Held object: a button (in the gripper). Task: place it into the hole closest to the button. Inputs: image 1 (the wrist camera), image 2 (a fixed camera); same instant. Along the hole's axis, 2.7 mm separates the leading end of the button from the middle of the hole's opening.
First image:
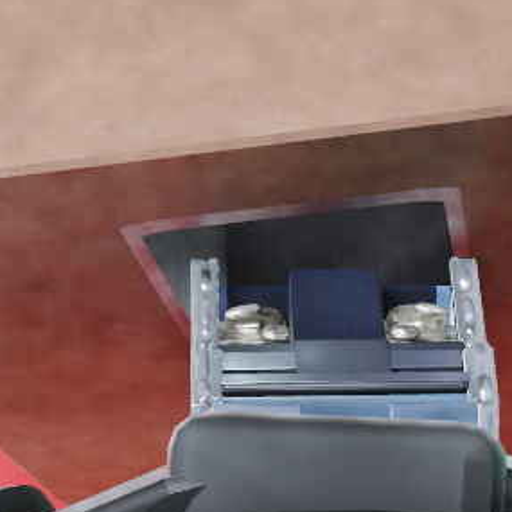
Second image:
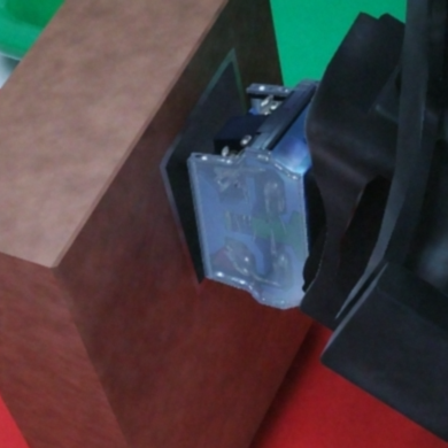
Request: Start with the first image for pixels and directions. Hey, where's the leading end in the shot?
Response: [326, 329]
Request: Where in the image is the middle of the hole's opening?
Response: [322, 304]
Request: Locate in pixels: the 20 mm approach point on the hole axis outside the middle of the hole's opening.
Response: [330, 478]
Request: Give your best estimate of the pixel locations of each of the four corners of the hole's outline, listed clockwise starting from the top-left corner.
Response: [138, 233], [444, 198], [469, 360], [229, 385]
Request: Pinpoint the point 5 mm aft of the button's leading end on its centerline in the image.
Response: [328, 370]
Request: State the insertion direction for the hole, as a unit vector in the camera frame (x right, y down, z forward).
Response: [-0.05, -0.94, 0.33]
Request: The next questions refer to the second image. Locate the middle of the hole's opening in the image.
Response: [215, 175]
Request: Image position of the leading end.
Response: [227, 180]
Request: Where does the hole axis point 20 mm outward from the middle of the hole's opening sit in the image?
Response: [304, 199]
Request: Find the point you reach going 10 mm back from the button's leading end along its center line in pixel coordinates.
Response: [272, 189]
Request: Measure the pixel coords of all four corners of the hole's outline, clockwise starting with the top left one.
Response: [231, 57], [257, 184], [199, 286], [164, 165]
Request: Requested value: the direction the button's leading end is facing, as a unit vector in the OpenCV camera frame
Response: [-0.86, -0.22, 0.45]
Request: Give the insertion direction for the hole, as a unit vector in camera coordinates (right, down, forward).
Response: [-0.87, -0.27, 0.41]
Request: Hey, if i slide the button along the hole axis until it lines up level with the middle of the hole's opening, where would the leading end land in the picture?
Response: [215, 177]
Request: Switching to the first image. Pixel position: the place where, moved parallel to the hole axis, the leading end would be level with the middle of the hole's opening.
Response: [324, 306]
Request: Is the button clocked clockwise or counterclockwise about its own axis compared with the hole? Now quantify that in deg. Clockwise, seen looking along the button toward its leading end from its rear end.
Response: 13 deg clockwise
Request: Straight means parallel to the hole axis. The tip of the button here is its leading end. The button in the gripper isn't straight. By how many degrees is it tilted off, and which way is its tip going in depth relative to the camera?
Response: 4°, tip away from the camera
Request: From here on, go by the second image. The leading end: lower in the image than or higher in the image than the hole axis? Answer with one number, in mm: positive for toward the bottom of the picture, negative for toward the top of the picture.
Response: 0.2
